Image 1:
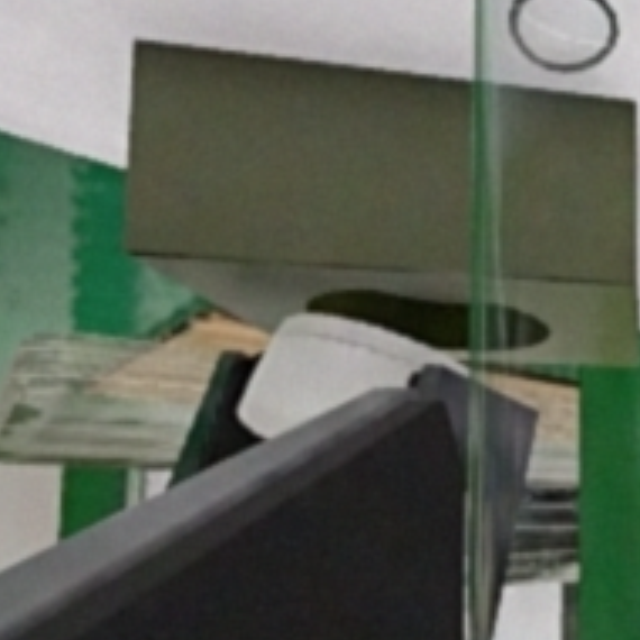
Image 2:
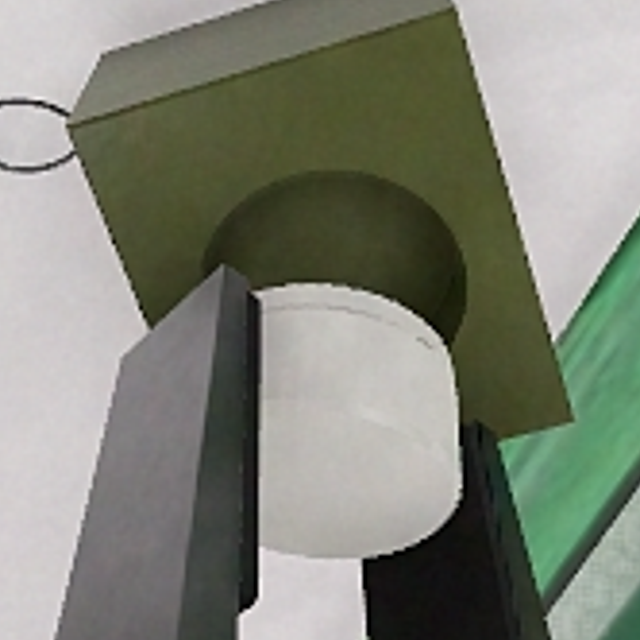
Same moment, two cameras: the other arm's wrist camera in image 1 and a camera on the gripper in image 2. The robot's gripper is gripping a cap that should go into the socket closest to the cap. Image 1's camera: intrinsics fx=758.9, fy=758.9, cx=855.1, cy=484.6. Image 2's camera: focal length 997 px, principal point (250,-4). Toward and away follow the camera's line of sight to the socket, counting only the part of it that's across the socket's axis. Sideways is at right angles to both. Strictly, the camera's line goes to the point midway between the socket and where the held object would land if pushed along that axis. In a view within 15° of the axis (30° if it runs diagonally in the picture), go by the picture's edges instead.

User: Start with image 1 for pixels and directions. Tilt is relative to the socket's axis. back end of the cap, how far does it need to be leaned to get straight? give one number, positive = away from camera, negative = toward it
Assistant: +5.8°
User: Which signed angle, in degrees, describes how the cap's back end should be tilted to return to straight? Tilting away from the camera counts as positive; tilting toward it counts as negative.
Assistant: +5.8°
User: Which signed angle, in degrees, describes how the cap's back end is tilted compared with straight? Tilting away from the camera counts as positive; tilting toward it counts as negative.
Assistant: -5.8°
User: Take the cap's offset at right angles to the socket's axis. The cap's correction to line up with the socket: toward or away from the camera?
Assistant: Away
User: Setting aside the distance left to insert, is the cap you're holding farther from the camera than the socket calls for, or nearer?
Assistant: Nearer
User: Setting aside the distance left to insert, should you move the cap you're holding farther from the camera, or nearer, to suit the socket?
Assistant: Farther
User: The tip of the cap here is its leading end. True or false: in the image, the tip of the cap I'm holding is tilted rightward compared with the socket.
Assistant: True
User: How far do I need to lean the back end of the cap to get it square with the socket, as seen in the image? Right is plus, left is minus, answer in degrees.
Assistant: 18.4°
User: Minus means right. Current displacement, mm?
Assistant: 6.1 mm
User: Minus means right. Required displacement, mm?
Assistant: -6.1 mm
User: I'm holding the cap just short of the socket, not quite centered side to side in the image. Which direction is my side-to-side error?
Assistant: Leftward.
